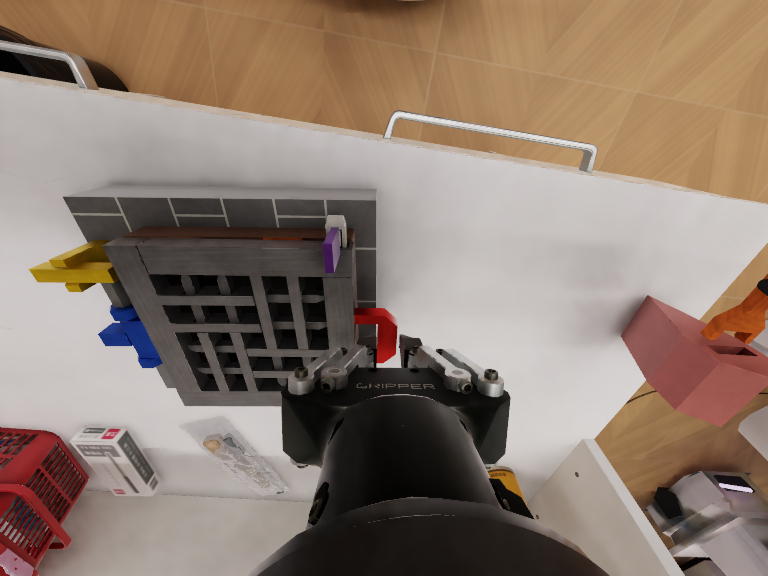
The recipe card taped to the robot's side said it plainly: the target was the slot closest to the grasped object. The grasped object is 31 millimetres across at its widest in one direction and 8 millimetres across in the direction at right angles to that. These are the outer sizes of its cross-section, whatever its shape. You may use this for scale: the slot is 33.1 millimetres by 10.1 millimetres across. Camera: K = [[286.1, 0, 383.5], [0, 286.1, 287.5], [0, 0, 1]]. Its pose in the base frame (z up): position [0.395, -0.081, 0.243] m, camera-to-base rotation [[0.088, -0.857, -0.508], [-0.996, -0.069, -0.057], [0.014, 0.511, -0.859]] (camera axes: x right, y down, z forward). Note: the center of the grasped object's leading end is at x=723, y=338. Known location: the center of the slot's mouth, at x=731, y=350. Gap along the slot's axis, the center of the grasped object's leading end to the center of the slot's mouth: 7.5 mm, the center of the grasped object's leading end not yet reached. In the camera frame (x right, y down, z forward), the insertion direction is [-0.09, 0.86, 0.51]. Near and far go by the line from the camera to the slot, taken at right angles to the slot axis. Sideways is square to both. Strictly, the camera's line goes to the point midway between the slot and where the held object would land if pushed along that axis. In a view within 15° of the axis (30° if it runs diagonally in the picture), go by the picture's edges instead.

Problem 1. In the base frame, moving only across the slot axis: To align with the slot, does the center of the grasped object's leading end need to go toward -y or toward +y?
-y

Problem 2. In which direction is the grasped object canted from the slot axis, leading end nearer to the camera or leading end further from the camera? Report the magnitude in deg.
1° further

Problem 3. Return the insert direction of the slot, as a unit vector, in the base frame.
[-1.00, 0.00, 0.00]

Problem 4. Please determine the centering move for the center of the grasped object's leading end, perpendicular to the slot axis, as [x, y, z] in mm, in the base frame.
[0.0, -6.8, 4.5]

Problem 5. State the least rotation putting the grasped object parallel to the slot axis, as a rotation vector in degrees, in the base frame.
[0, 1, 0]

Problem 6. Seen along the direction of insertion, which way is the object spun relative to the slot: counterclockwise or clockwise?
It's spun clockwise.

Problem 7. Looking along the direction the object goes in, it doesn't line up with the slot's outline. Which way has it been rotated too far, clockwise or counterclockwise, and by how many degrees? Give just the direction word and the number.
clockwise 4

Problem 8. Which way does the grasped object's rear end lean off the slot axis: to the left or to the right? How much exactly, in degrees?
1° right
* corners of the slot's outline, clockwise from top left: x=705, y=344, x=744, y=347, x=758, y=356, x=718, y=353
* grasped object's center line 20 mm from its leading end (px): x=743, y=317
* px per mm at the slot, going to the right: 2.0
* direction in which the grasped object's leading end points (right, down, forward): [-0.09, 0.85, 0.52]
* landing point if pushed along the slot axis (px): x=717, y=345
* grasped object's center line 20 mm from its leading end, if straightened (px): x=742, y=317
